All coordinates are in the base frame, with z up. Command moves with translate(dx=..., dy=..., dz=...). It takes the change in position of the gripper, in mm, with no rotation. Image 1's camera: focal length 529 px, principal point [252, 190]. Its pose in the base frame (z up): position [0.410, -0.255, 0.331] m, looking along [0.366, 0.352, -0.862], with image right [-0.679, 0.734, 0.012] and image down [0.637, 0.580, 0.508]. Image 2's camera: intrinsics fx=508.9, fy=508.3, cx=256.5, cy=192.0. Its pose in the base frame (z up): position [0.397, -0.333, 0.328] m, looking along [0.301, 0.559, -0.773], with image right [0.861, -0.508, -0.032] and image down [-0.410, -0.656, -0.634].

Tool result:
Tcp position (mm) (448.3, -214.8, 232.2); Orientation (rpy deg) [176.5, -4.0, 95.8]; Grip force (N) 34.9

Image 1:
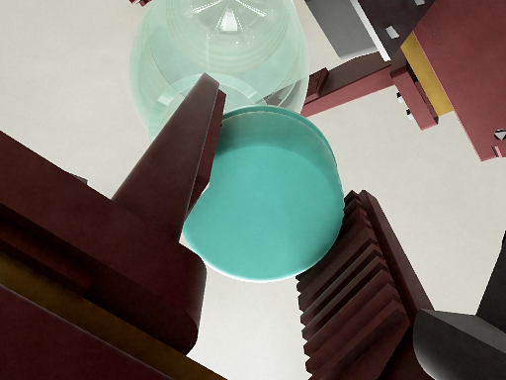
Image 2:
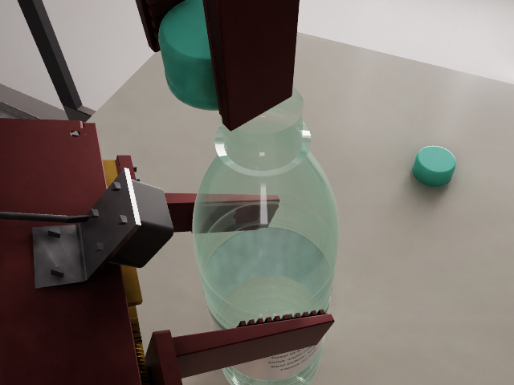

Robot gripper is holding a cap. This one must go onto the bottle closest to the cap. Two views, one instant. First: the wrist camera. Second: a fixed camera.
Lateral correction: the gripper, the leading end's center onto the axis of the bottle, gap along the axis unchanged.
translate(dx=10.4, dy=-7.1, dz=0.0)
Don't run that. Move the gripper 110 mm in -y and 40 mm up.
translate(dx=0.0, dy=-110.0, dz=40.0)
